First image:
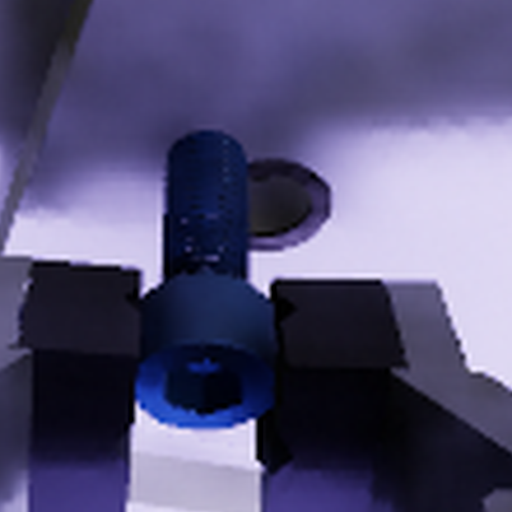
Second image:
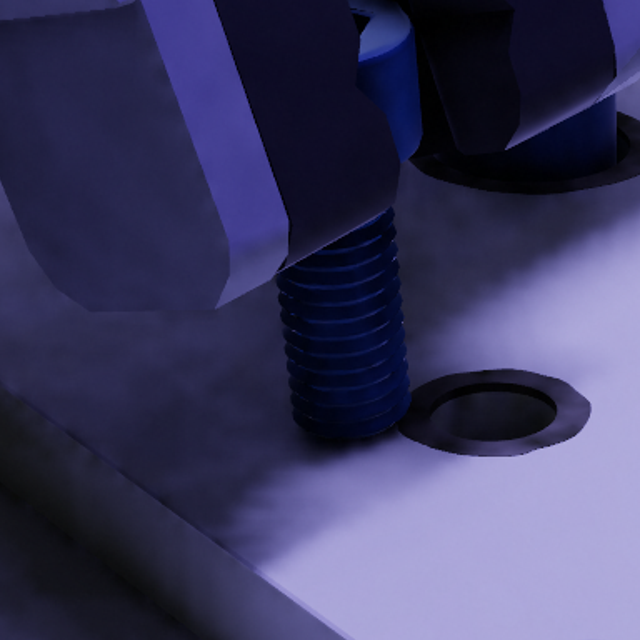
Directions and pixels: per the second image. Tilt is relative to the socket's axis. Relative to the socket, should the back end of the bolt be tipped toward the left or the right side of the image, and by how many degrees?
Toward the right side, 2 degrees
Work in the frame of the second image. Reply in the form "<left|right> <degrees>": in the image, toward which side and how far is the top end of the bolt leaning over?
left 2
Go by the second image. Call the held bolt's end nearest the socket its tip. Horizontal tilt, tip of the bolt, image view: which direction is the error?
Right
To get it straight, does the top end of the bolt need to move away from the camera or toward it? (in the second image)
Away
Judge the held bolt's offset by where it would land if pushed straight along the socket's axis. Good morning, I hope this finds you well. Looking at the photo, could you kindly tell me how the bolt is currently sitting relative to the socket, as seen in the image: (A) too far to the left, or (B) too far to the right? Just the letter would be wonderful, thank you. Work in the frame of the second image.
A
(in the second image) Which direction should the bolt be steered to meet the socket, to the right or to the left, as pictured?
It should be steered to the right.
